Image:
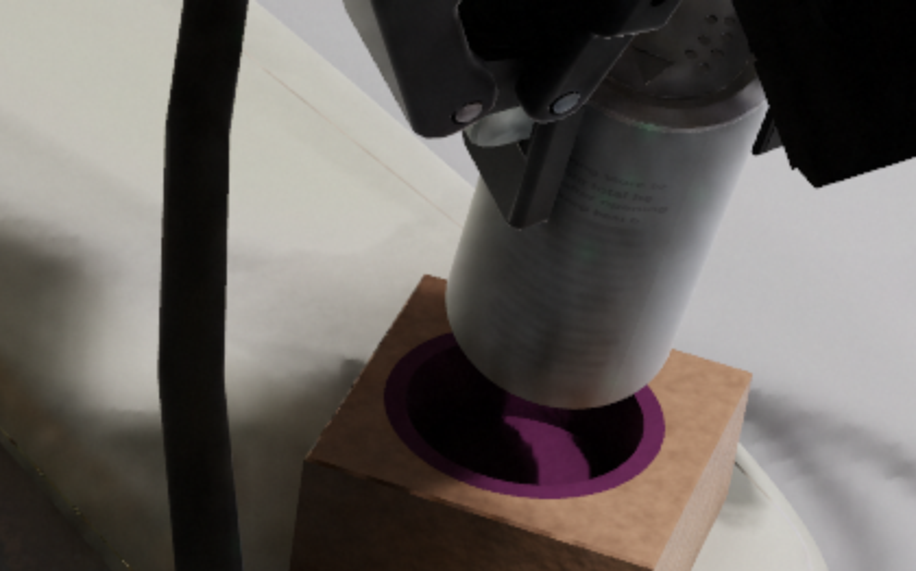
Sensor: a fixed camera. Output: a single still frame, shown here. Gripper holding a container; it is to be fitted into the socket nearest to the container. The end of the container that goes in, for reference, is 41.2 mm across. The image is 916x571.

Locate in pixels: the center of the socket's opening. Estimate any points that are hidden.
(525, 410)

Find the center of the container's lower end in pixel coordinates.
(561, 308)

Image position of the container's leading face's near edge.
(540, 405)

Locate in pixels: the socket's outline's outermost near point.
(512, 482)

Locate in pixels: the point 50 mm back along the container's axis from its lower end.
(617, 149)

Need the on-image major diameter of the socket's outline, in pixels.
241 px

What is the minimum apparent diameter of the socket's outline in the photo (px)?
142 px

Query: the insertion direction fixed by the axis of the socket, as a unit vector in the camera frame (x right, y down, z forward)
[-0.15, 0.79, 0.59]

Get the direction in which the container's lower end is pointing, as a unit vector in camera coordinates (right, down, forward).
[-0.20, 0.50, 0.84]

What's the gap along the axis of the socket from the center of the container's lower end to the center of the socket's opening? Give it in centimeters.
2.71 cm

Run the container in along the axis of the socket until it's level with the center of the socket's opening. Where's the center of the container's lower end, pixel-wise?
(540, 430)

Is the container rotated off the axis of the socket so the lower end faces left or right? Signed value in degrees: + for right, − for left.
-5.2

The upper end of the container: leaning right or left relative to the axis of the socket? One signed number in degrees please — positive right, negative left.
+5.2

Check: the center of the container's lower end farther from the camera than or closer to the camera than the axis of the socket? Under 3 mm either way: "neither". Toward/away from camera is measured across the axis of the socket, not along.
Closer

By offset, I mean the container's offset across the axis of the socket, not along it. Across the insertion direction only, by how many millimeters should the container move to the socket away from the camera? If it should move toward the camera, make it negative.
+5.3 mm

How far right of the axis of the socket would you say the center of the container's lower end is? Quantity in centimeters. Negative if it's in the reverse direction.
+0.33

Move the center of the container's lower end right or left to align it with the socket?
Left

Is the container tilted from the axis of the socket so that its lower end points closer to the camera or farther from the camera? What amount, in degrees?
Farther, 21.3°

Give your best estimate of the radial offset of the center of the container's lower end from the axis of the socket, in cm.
0.63 cm
